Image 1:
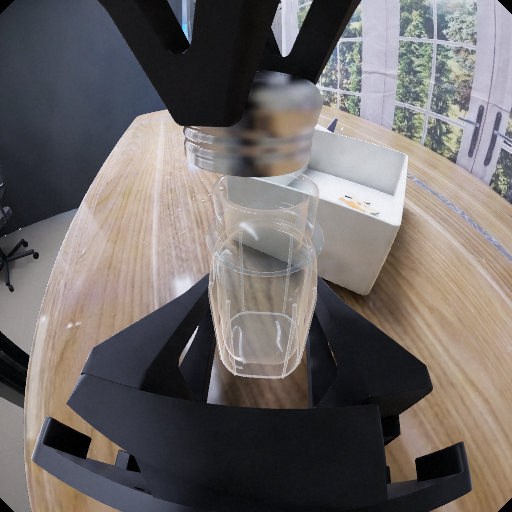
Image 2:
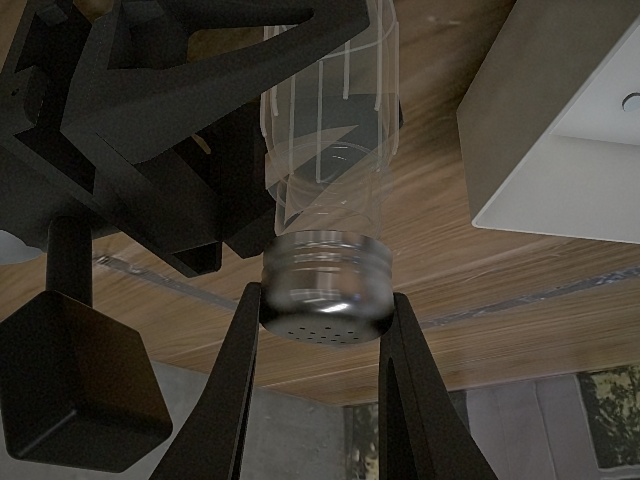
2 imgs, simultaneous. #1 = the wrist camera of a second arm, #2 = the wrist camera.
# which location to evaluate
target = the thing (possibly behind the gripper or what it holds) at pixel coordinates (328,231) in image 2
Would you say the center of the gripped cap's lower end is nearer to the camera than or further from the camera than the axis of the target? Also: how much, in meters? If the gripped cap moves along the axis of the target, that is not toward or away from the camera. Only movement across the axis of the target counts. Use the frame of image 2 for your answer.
nearer, 0.0055 m
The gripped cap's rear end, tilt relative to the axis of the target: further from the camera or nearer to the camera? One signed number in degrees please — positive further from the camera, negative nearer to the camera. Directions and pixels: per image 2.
6
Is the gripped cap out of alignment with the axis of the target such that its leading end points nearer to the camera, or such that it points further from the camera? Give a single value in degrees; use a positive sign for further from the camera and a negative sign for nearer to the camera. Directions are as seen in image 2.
-6
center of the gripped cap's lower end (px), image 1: (247, 148)
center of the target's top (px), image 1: (266, 186)
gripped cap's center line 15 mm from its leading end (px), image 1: (251, 94)
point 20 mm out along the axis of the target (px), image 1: (267, 115)
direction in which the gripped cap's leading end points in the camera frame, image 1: [-0.07, 0.68, 0.73]
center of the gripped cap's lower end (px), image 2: (327, 255)
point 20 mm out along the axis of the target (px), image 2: (326, 298)
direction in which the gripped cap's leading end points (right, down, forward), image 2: [0.06, -0.92, 0.39]
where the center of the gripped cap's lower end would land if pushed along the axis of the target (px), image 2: (328, 221)
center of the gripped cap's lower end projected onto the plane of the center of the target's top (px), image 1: (248, 182)
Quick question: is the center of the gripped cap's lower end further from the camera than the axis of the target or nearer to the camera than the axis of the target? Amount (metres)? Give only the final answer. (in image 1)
further, 0.0023 m
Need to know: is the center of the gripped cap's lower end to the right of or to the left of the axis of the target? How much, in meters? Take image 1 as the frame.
left, 0.0050 m
